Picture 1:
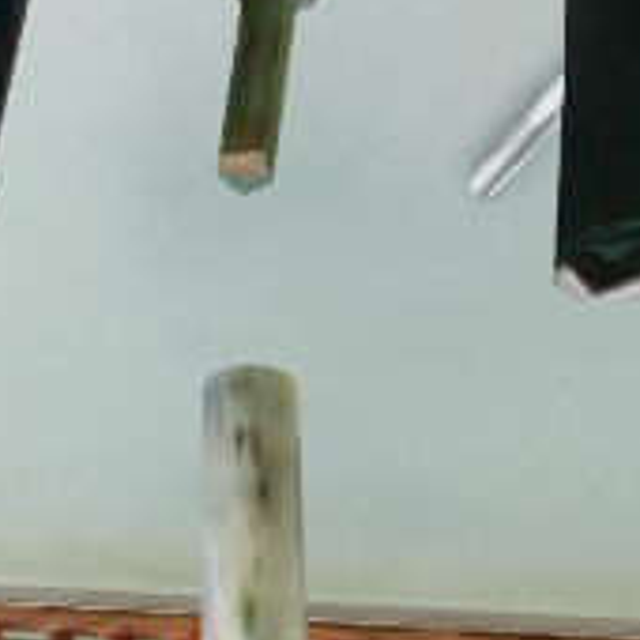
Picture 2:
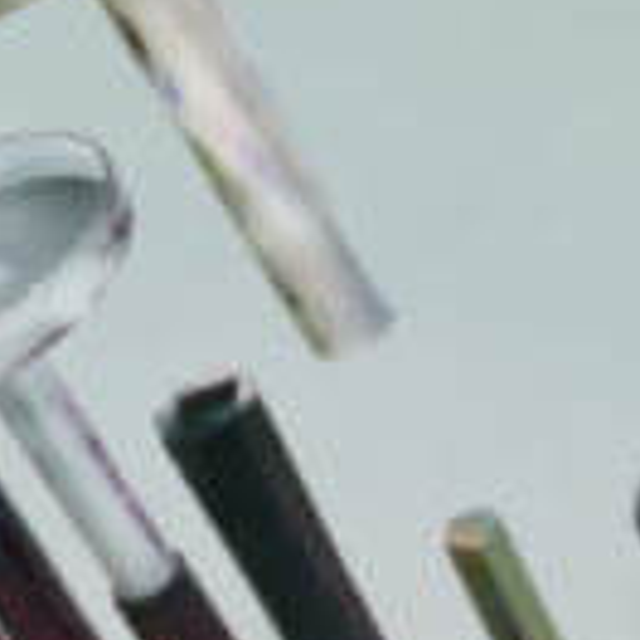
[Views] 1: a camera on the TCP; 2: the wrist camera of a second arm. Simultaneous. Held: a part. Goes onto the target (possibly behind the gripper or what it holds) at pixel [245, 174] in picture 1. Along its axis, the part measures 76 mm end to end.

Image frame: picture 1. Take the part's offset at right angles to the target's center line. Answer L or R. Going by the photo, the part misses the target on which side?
R
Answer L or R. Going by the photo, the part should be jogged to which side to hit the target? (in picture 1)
L
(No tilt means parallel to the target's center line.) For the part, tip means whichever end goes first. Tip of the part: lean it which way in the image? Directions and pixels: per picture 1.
Right
